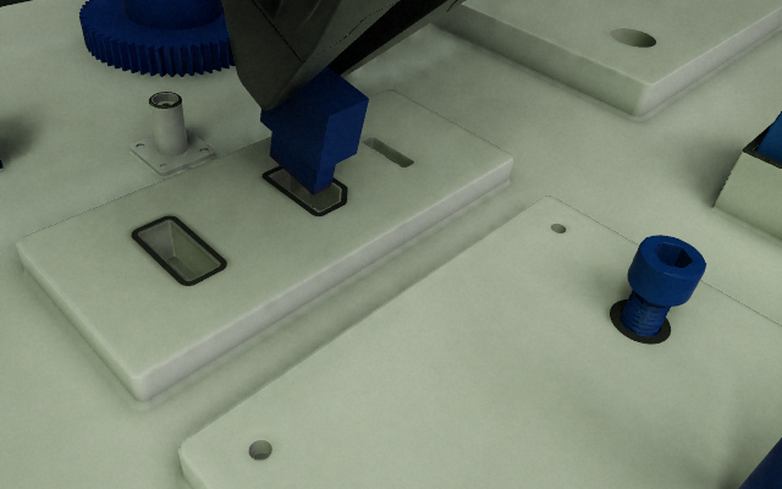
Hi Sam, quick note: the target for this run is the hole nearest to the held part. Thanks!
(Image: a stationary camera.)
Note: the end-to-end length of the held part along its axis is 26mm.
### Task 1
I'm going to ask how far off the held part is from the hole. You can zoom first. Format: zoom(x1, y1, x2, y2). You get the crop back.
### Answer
zoom(180, 50, 380, 250)
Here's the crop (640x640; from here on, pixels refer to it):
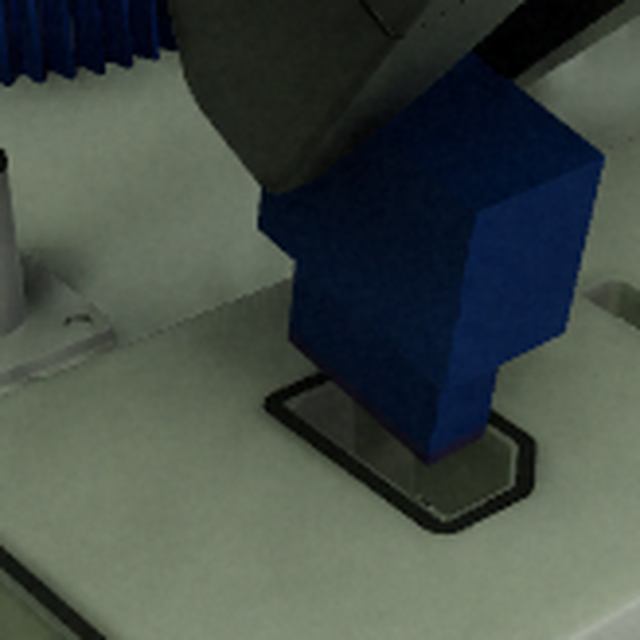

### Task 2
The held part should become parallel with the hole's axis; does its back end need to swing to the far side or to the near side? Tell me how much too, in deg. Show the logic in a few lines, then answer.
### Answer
If it were straight, the held part would be seen about 55° from end-on
It's seen about 48° from end-on
Its back end leans 55 - 48 = 7° to the near side, so its leading end points to the far side
Answer: 7° to the far side

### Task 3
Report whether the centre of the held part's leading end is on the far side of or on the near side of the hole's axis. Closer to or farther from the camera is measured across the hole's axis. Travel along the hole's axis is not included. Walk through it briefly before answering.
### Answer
Leading end at (395, 382), hole at (410, 434)
Gap along the axis ≈ 4.0 mm
Pushed straight in, it lands at (394, 424)
Its miss has a component of 9.5 px to the far side
Scale that way ≈ 7.54 px/mm
Offset = 9.5 / 7.54 = 1.3 mm
Answer: Far side

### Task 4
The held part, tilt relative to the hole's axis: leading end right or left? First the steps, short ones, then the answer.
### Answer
Leading end at (395, 382)
20 mm back along its center line: (427, 172)
If it were straight, that would be at (396, 149)
The difference has a component of 31.2 px right
At about 14.2 px/mm, that's 31.2 / 14.2 = 2.2 mm
Its back end leans asin(2.2 / 20) = 6° that way, so its leading end points left
Answer: Left
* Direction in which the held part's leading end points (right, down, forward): [-0.21, 0.65, 0.73]
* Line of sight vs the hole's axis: 54°
